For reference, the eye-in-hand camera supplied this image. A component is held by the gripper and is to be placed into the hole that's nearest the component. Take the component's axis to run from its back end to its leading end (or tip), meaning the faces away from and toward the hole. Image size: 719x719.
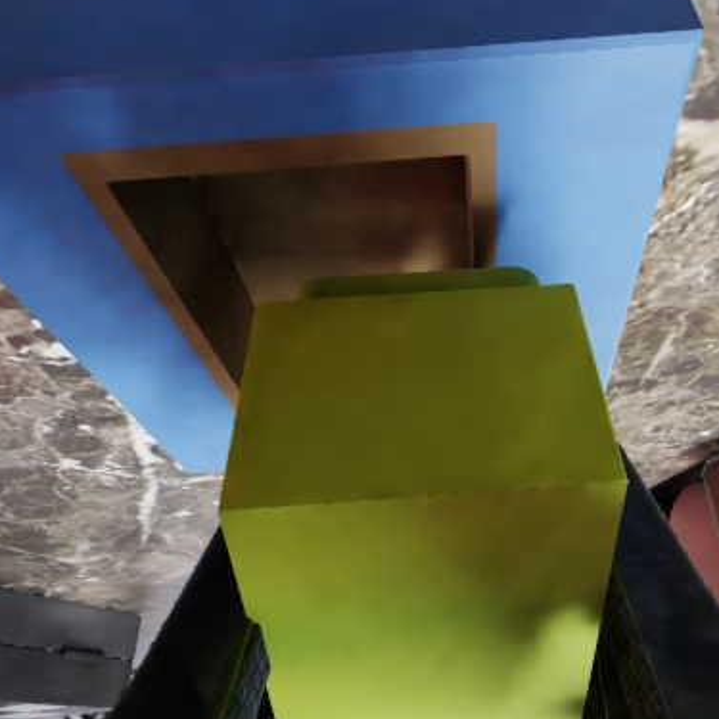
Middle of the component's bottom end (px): [422, 435]
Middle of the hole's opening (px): [337, 317]
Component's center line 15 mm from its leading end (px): [427, 575]
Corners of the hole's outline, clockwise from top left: [104, 181], [469, 154], [480, 400], [256, 417]
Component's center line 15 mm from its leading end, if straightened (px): [427, 587]
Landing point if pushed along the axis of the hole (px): [418, 331]
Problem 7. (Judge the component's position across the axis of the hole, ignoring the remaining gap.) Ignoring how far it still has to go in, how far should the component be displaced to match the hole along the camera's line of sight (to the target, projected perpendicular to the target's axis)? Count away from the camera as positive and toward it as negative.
-5 mm
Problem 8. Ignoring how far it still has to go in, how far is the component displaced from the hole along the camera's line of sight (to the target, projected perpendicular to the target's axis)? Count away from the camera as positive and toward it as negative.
+5 mm
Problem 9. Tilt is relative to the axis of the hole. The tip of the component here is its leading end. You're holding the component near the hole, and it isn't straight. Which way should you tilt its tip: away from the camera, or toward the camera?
toward
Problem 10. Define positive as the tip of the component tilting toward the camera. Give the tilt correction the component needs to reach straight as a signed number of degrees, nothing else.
15
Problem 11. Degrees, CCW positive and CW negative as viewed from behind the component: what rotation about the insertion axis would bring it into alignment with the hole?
3°
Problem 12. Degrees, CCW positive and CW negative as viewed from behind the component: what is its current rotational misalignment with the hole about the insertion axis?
-3°
